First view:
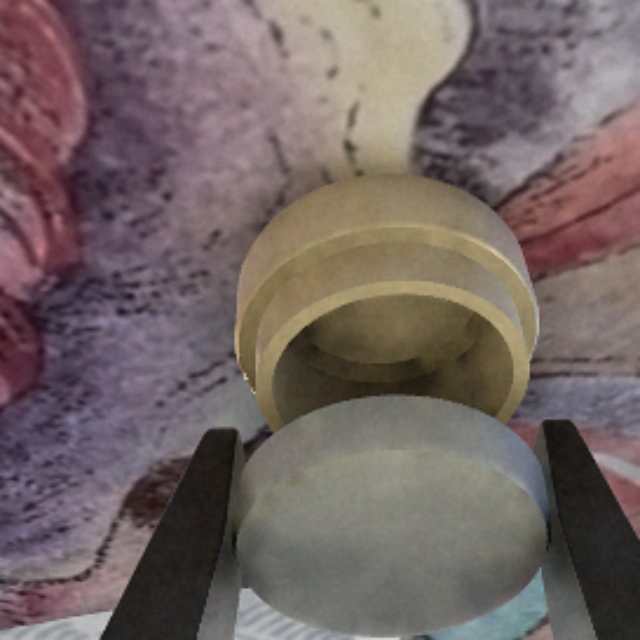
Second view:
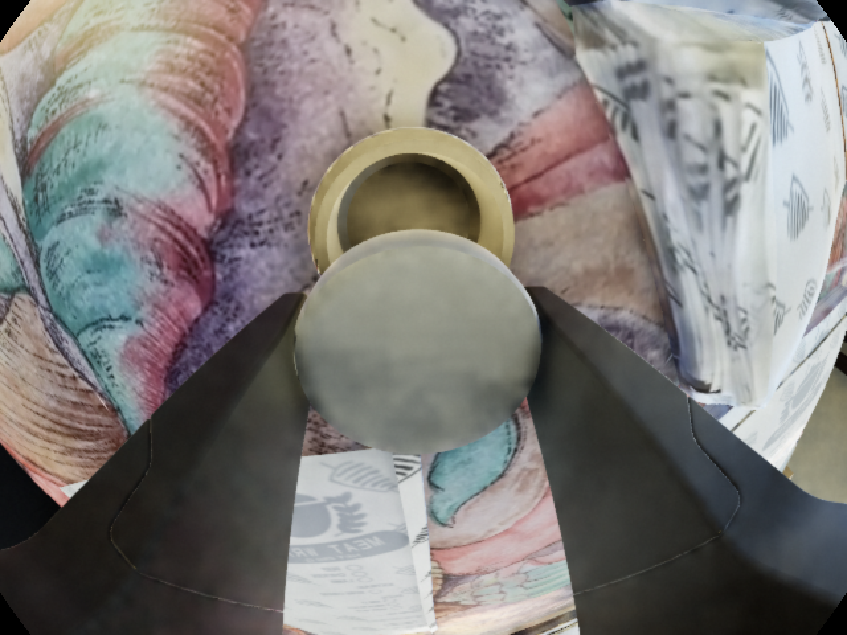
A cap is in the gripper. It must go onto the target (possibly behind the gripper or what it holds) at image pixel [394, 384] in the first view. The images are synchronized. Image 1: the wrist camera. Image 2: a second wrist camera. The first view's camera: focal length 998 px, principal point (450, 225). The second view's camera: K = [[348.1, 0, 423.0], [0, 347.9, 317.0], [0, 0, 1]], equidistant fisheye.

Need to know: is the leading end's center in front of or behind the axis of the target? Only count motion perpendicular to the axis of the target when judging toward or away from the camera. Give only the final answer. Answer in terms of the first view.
behind
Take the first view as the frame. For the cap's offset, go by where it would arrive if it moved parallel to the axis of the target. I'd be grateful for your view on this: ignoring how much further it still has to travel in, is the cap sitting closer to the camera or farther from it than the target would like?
farther
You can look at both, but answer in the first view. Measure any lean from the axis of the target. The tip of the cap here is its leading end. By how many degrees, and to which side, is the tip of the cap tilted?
3° to the right
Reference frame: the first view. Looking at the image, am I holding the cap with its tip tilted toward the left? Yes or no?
No
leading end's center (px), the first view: (392, 498)
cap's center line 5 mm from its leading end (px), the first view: (393, 531)
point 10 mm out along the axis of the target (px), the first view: (401, 448)
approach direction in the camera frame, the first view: [-0.12, -0.61, 0.78]
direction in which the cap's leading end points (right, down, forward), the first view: [-0.06, -0.61, 0.79]
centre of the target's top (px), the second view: (417, 242)
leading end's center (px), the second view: (417, 343)
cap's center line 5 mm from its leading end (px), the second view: (418, 359)
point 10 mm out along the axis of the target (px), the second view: (424, 260)
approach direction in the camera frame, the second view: [-0.12, -0.44, 0.89]
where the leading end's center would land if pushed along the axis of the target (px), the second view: (414, 331)
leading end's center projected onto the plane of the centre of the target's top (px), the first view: (389, 470)
